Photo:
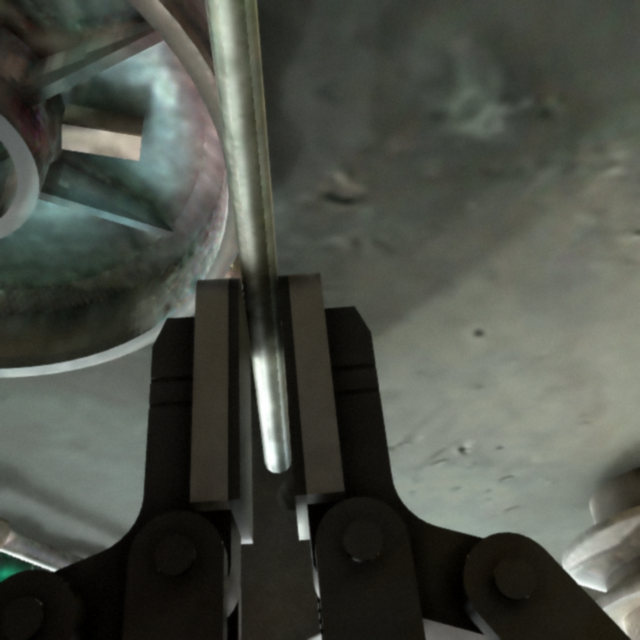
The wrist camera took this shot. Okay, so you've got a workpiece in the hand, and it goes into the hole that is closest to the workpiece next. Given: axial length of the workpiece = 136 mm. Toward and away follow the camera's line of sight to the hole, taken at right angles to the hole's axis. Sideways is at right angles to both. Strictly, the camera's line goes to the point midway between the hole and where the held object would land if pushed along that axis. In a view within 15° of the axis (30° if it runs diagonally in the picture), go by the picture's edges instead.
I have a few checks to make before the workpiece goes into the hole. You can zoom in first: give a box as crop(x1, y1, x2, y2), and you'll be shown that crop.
crop(170, 340, 380, 550)
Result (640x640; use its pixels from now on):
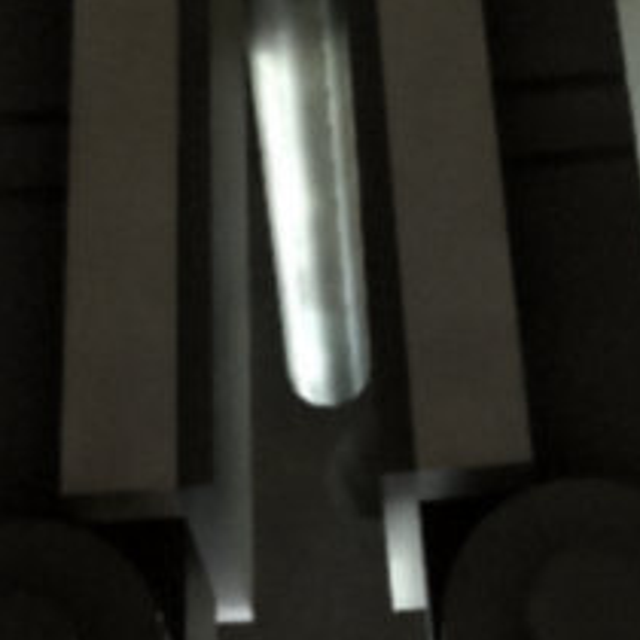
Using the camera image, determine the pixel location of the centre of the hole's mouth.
(379, 468)
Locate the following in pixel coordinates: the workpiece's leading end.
(329, 370)
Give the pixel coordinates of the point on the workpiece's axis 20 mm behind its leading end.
(313, 218)
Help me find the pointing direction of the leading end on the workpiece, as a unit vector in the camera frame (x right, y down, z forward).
[0.01, 0.64, 0.77]
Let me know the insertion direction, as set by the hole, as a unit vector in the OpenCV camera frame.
[0.16, 0.61, 0.78]
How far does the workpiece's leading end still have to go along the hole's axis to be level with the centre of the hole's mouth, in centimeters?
2.0 cm
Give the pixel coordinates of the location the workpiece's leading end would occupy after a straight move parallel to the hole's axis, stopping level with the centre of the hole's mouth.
(381, 487)
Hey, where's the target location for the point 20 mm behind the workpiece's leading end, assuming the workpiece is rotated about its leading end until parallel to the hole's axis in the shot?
(266, 227)
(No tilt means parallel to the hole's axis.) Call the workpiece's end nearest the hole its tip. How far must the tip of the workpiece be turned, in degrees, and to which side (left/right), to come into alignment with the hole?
9 degrees, right
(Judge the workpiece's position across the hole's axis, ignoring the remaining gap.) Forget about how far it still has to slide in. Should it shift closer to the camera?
No
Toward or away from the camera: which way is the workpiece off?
Toward the camera
